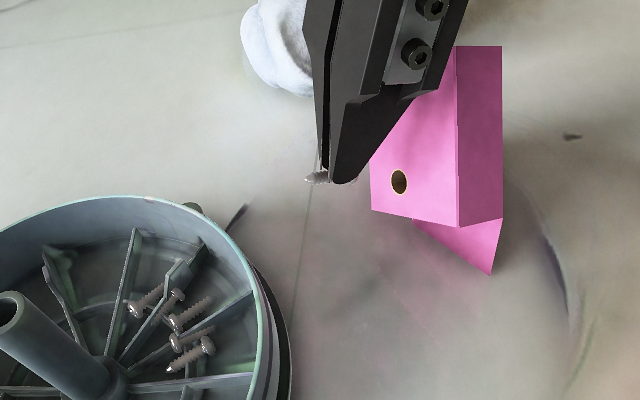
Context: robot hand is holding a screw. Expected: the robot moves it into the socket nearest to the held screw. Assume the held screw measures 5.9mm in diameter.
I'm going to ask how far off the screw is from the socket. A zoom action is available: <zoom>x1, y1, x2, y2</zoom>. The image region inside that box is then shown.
<zoom>290, 100, 440, 250</zoom>
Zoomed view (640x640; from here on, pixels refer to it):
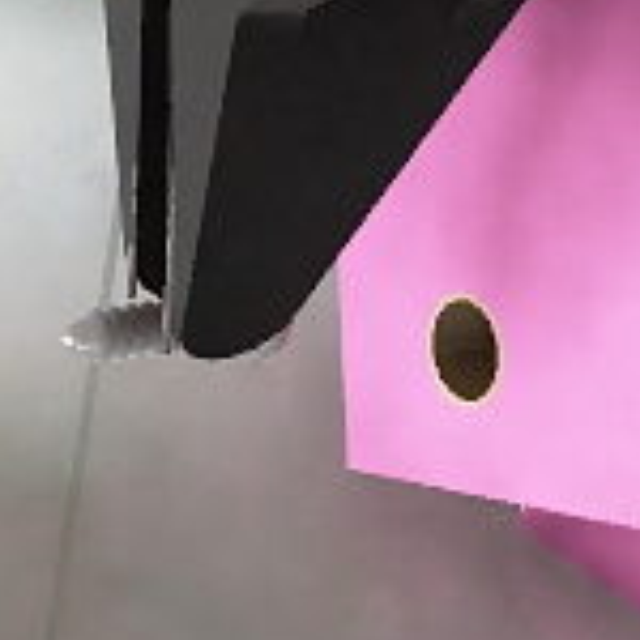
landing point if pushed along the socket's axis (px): (467, 283)
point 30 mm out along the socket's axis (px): (77, 412)
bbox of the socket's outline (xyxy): [431, 299, 498, 400]
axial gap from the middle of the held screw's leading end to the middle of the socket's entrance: 16 mm
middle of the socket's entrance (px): (464, 350)
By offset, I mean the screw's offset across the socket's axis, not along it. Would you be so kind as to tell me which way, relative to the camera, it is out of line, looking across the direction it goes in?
Toward the camera
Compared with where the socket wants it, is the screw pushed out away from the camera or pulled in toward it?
Pulled in
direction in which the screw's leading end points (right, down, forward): [0.85, -0.14, 0.50]
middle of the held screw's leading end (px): (274, 311)
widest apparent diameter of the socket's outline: 102 px
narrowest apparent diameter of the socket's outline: 65 px
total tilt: 1°
